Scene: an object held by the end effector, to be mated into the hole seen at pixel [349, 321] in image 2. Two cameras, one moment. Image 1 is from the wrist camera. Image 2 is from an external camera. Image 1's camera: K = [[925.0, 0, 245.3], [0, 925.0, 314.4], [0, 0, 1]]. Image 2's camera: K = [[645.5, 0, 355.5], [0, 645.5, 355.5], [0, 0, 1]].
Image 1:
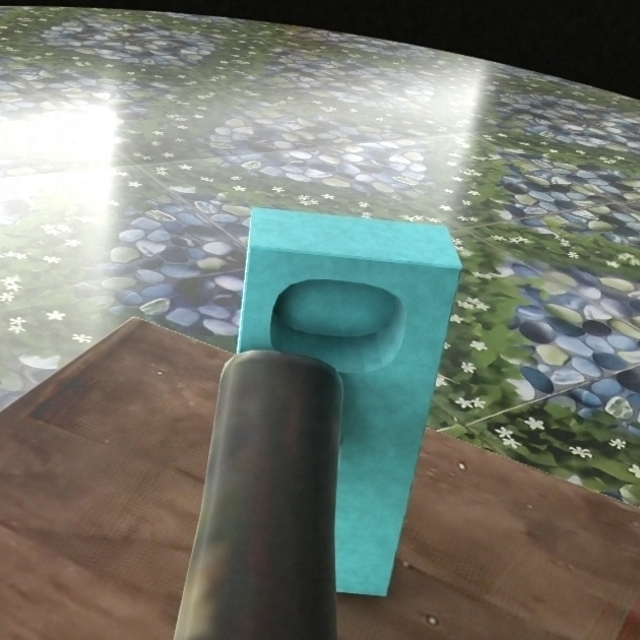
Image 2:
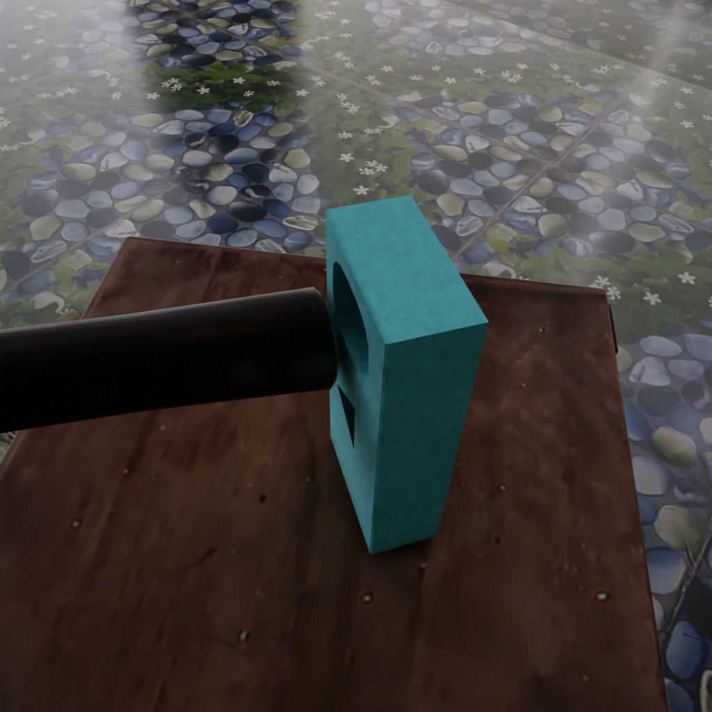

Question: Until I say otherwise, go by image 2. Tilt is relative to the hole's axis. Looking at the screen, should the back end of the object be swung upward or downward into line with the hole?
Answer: downward

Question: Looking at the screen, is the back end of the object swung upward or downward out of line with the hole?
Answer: upward

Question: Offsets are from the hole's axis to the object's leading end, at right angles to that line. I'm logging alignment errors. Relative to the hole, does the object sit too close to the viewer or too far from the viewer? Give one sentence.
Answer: It sits too far from the viewer.

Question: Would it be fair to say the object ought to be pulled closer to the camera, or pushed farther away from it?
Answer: pulled

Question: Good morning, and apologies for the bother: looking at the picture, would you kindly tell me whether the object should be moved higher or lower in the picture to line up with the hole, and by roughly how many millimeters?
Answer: Higher, by 2.9 mm
